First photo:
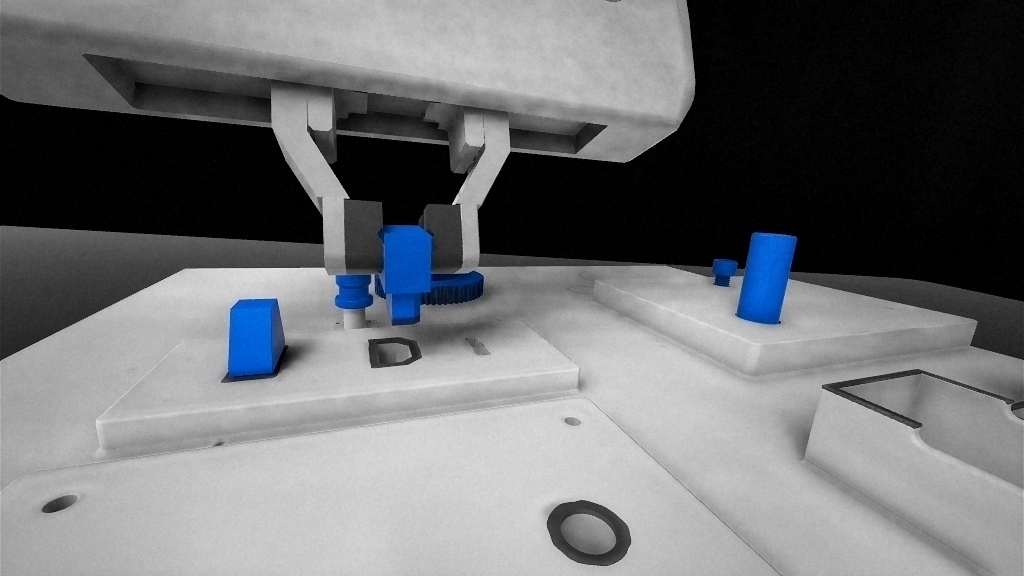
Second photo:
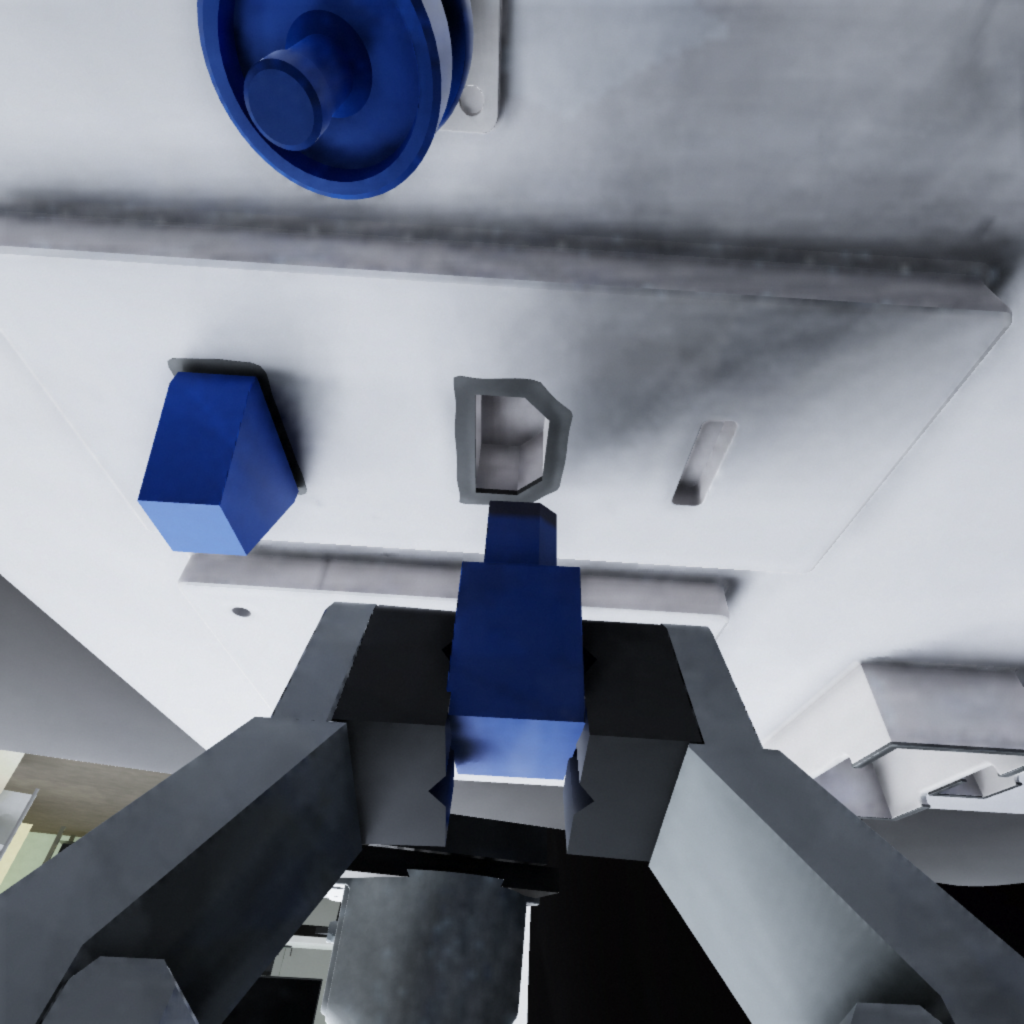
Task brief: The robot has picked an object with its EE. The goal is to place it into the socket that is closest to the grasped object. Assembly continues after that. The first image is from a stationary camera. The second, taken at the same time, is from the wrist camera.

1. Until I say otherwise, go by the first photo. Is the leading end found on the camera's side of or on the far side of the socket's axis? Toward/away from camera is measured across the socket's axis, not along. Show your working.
The first photo: leading end at [403, 315], socket at [394, 350]
The second photo: leading end at [521, 542], socket at [510, 450]
Let g be the gap along the axis, d the offset away from the first photo's camera, and s the offset to the right in the first photo
s ≈ 2.6 mm
In the first photo it looks 10.6 mm out along the axis: 0.93 g + 0.38 d = 10.6
In the second photo it looks 11.7 mm out along the axis: 0.68 g - 0.73 d + 0.07 s = 11.7
Solving: g = 12.9 mm, d = -3.7 mm
Answer: camera's side
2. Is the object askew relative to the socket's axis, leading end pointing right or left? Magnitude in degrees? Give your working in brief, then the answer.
Leading end at [403, 315]
20 mm back along its center line: [403, 250]
If it were straight, that would be at [403, 249]
The difference has a component of 0.1 px right
At about 3.55 px/mm, that's 0.1 / 3.55 = 0.0 mm
Its back end leans asin(0.0 / 20) = 0° that way
Answer: 0 degrees
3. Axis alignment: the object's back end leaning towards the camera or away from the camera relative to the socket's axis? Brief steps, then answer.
Leading end at [403, 315]
20 mm back along its center line: [403, 250]
If it were straight, that would be at [403, 249]
The difference has a component of 0.4 px towards the camera
At about 0.5 px/mm, that's 0.4 / 0.5 = 0.8 mm
Its back end leans asin(0.8 / 20) = 2° that way, so its leading end points away from the camera
Answer: towards
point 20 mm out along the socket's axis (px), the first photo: [394, 289]
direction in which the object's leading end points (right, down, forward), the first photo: [-0.07, 0.96, 0.27]
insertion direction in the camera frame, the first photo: [-0.06, 0.97, 0.23]
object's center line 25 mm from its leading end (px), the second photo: [512, 742]
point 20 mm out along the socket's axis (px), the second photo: [502, 568]
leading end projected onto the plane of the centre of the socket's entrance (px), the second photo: [524, 471]
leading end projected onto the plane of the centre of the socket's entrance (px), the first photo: [403, 355]
